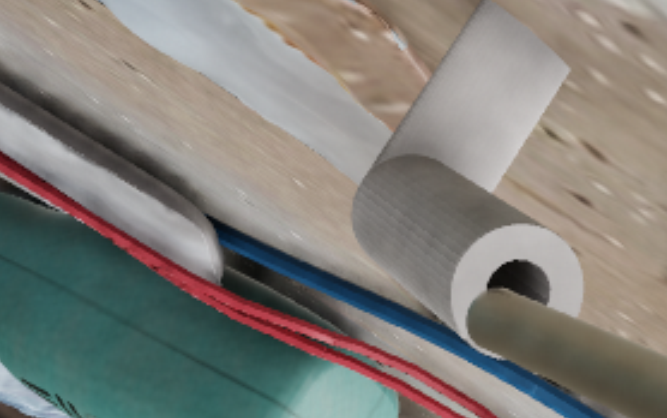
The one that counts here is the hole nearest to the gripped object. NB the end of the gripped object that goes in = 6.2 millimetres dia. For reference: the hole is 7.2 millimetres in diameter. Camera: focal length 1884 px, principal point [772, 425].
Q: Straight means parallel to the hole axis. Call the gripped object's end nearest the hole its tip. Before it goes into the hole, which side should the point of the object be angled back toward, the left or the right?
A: It should be angled back toward the right.
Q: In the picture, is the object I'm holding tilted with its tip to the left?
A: Yes
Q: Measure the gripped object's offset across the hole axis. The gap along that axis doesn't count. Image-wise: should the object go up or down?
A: Down
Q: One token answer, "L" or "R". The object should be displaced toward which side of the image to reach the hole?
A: R
